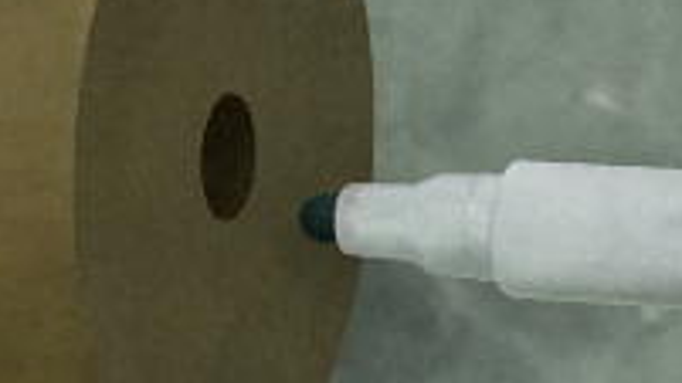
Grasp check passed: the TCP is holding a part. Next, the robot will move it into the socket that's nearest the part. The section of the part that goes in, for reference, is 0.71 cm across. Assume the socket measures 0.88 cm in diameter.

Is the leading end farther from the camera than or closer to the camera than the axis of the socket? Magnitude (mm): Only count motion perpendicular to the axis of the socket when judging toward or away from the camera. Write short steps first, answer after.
Leading end at (300, 216), socket at (228, 157)
Gap along the axis ≈ 5.9 mm
Pushed straight in, it lands at (222, 211)
Its miss has a component of 3.3 px closer to the camera
Scale that way ≈ 6.25 px/mm
Offset = 3.3 / 6.25 = 0.5 mm
Answer: closer, 0.5 mm
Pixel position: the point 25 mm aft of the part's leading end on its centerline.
(643, 236)
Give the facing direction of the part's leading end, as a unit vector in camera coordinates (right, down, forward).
[-0.92, -0.07, 0.39]
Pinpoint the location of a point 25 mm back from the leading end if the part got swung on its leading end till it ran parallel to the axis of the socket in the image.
(639, 235)
